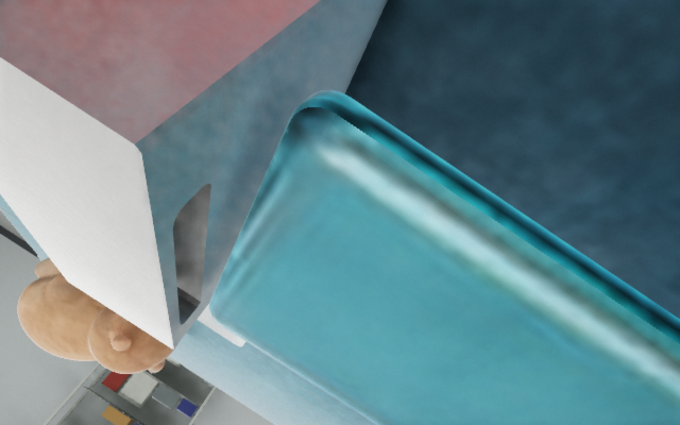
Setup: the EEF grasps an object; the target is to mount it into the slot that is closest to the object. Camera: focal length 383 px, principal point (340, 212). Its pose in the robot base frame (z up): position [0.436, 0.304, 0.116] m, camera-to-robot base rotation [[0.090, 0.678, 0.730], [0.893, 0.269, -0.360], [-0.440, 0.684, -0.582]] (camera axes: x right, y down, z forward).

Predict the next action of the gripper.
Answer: Turn the object 13° counterclockwise, as seen from its rear end. Move the object 14.9 mm down in the image and 18.5 mm away from the camera. Then guide it straight in.
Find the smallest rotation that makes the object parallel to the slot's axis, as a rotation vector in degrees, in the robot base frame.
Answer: [1, 0, 0]
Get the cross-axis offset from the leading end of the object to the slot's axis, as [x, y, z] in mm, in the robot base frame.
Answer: [20.2, -10.2, 7.5]
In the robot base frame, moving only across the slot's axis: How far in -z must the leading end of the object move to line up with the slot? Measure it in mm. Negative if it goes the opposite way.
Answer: -7.5
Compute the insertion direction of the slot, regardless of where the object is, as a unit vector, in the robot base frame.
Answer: [-0.45, -0.89, 0.00]
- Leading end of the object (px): (241, 227)
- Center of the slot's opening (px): (191, 275)
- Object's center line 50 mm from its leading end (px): (439, 352)
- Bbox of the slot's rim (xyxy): [173, 185, 210, 324]
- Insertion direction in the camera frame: [-0.84, -0.55, -0.01]
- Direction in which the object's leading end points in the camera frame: [-0.84, -0.54, -0.02]
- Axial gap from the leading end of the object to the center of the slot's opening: 6.5 mm
